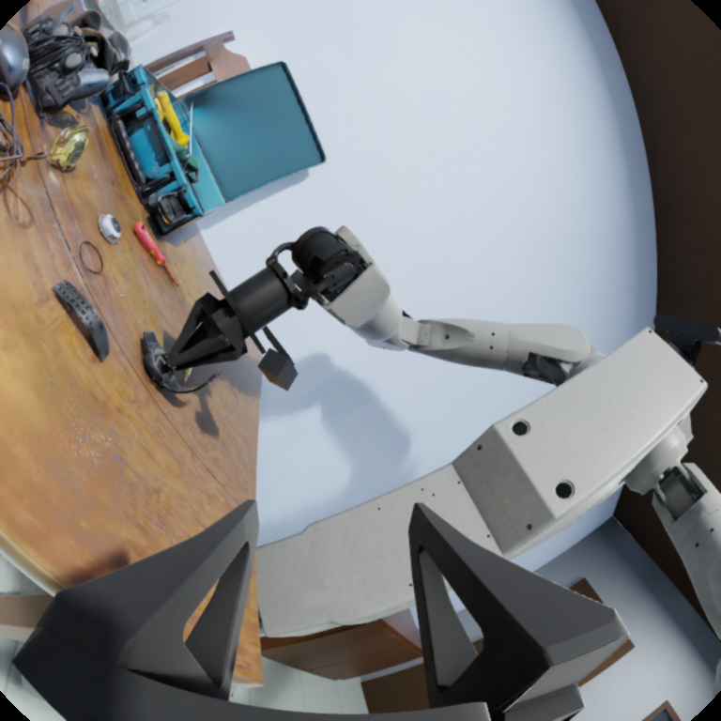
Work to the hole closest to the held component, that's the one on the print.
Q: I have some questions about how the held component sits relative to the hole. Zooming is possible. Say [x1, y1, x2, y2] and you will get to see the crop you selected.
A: [120, 300, 220, 400]
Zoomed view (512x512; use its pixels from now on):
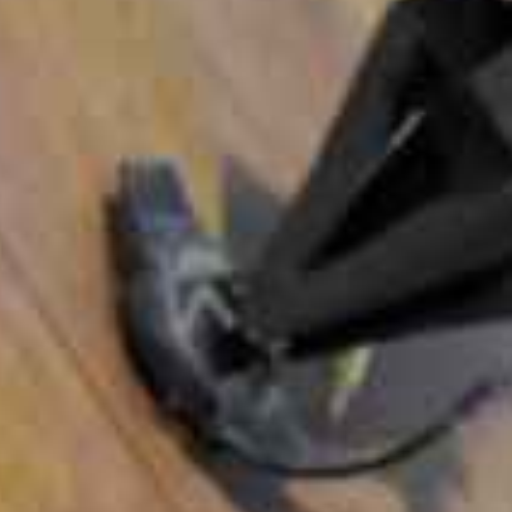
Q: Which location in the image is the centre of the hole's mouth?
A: x=222, y=322
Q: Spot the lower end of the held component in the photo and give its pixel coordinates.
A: x=256, y=325
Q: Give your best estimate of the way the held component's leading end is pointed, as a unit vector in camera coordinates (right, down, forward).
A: [-0.88, 0.44, -0.17]
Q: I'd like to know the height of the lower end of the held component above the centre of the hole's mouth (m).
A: 0.007 m
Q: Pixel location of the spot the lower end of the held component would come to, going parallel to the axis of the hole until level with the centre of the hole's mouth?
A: x=231, y=338
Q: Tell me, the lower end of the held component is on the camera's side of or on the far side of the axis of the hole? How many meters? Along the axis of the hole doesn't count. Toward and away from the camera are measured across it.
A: Can't tell exactly from this view: probably between 0.007 m to the camera's side and 0.004 m to the far side. I'd look again from closer, or from another side.
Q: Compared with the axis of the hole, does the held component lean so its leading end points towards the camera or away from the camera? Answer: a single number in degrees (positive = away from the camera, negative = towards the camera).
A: -8
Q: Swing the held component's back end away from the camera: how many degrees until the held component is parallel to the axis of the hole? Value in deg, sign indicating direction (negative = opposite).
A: -8
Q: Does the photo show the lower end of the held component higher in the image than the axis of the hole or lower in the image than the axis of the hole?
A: Lower
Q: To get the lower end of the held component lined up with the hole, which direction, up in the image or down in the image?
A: Up
